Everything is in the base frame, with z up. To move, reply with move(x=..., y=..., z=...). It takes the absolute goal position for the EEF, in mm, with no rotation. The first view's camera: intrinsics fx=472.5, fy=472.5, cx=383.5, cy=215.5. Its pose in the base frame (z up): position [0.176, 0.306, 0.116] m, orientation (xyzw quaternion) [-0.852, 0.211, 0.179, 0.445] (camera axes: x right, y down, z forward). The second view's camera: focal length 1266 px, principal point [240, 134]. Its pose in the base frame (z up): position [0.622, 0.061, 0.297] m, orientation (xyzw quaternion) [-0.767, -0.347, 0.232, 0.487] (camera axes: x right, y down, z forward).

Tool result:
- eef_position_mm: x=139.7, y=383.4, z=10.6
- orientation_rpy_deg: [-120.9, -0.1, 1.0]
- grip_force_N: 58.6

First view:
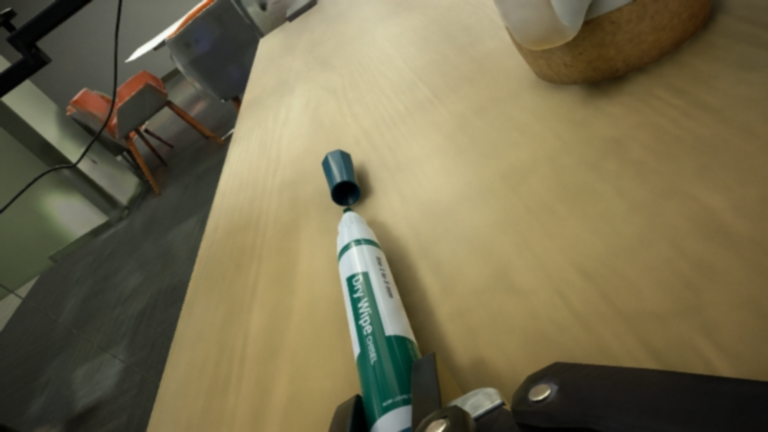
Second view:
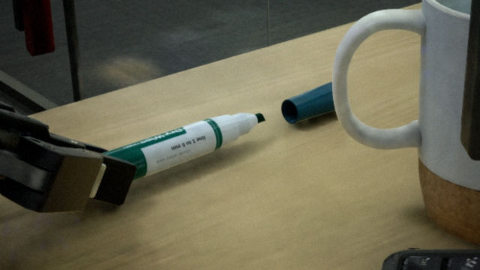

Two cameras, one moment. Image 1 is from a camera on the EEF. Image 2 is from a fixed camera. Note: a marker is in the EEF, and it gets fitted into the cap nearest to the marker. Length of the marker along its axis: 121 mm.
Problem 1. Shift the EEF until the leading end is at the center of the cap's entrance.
move(x=139.7, y=402.7, z=8.5)
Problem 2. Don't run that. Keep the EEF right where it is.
move(x=139.7, y=383.4, z=10.6)
